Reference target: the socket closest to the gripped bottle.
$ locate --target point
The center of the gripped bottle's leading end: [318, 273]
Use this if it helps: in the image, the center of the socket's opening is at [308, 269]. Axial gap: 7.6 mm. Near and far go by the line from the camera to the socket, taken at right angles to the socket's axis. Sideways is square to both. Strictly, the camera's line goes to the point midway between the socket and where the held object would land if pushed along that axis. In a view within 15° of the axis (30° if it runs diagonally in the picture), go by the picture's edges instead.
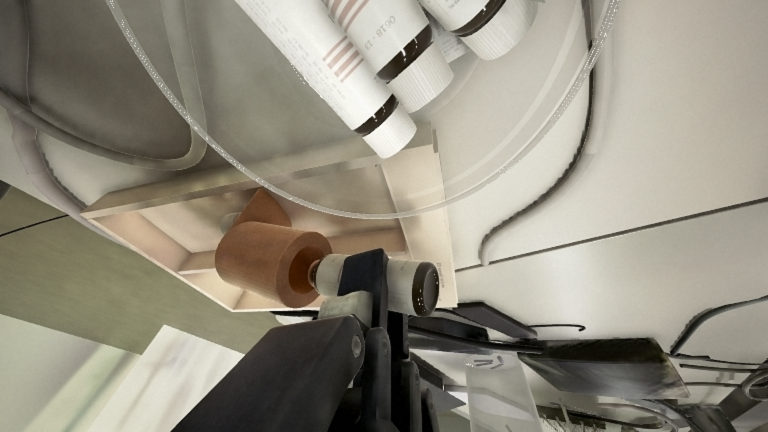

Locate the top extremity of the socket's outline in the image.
[316, 246]
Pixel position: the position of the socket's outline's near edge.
[290, 264]
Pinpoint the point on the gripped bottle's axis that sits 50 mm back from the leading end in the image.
[392, 283]
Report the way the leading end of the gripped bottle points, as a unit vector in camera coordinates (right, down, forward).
[-0.85, 0.02, 0.53]
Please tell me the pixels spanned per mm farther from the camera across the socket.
1.2
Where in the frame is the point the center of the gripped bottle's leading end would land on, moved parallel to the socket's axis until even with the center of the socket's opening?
[309, 270]
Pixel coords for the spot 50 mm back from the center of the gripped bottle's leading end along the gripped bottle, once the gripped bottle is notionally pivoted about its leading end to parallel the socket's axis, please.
[394, 294]
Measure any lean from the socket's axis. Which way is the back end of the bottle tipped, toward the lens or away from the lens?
Toward the lens
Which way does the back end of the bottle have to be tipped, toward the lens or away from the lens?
Away from the lens
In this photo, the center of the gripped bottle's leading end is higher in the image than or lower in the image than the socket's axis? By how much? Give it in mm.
Lower, 1 mm
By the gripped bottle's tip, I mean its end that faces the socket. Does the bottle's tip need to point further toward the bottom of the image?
No
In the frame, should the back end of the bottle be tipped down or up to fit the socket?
down
